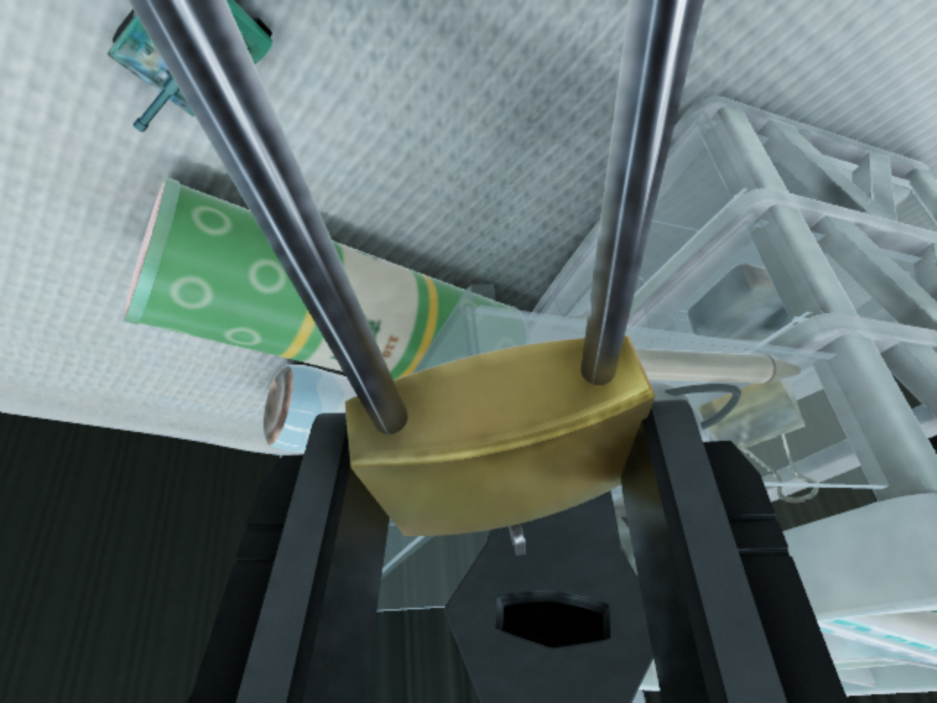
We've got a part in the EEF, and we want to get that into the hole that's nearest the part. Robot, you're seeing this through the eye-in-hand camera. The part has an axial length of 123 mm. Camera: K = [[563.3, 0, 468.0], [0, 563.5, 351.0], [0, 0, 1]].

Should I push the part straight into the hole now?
No. Shift the part 7.2 mm right and 7.3 mm toward the bottom of the picture. Then push it straight in.
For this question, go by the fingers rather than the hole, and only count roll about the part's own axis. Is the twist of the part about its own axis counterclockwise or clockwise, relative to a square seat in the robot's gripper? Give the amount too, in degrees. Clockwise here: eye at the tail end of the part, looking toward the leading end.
12° counterclockwise
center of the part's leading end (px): [512, 520]
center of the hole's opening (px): [552, 618]
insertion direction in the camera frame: [0.13, 0.51, 0.85]
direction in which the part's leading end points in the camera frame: [0.10, 0.53, 0.84]
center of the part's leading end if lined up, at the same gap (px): [551, 557]
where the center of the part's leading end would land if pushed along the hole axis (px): [531, 597]
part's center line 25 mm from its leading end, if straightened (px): [502, 480]
